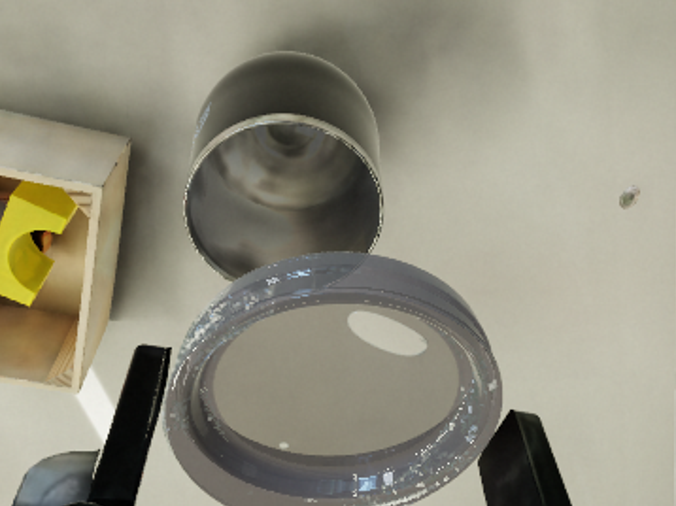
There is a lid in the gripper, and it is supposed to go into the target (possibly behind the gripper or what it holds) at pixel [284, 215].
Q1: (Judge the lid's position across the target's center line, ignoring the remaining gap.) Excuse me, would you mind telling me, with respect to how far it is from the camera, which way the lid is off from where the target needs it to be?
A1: Too near the camera
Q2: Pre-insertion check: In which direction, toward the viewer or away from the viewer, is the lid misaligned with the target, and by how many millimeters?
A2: Toward the viewer, 15 mm
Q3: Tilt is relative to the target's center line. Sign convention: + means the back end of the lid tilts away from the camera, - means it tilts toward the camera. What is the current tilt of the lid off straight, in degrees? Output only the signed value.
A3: +6.0
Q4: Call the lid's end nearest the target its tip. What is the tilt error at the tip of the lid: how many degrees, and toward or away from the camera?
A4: 6.0° toward the camera
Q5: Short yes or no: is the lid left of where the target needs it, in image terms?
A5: No
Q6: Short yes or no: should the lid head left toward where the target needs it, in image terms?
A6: Yes
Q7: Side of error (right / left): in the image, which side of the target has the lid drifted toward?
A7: Right
